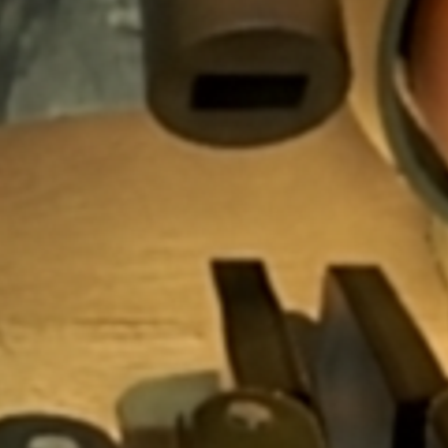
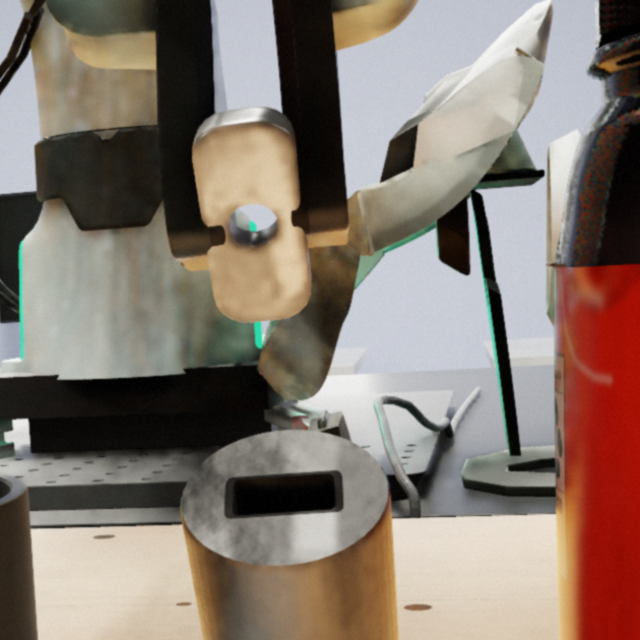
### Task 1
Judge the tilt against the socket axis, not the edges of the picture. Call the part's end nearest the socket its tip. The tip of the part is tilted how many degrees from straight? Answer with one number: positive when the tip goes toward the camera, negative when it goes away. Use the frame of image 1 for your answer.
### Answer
-6°
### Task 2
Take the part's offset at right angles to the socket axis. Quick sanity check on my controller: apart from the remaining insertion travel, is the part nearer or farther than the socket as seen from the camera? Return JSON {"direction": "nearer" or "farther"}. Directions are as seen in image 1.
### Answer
{"direction": "farther"}
